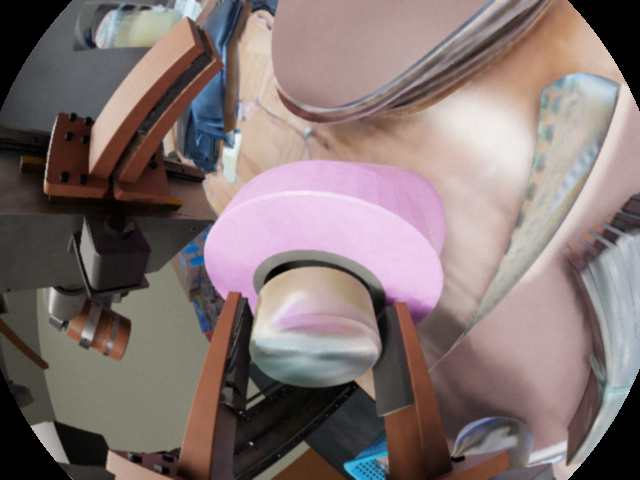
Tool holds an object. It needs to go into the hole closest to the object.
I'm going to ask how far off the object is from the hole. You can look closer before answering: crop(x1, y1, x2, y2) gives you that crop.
crop(240, 220, 430, 410)
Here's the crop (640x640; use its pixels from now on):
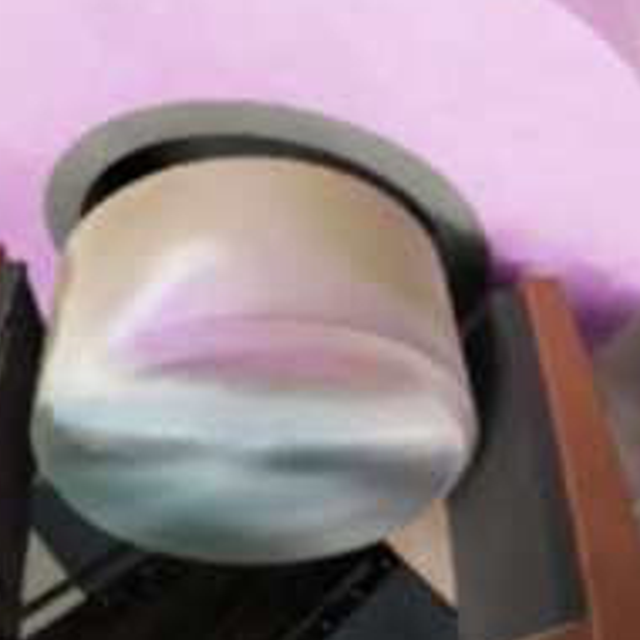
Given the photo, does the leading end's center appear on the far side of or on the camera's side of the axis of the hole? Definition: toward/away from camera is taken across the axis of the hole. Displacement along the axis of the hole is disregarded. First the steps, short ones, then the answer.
Leading end at [250, 316], hole at [261, 267]
Gap along the axis ≈ 9.5 mm
Pushed straight in, it lands at [262, 252]
Its miss has a component of 14.7 px towards the camera
Scale that way ≈ 4.23 px/mm
Offset = 14.7 / 4.23 = 3.5 mm
Answer: camera's side
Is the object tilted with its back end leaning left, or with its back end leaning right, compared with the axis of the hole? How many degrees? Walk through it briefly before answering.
Leading end at [250, 316]
20 mm back along its center line: [253, 459]
If it were straight, that would be at [220, 472]
The difference has a component of 29.3 px right
At about 9.57 px/mm, that's 29.3 / 9.57 = 3.1 mm
Its back end leans asin(3.1 / 20) = 9° that way, so its leading end points left
Answer: right, 9°
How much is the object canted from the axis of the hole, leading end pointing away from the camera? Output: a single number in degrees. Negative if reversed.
12
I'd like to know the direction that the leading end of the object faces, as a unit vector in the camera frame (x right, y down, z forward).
[-0.03, -0.52, 0.85]
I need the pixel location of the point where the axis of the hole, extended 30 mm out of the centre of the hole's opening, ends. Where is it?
[220, 485]
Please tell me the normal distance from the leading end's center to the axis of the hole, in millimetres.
3.5 mm
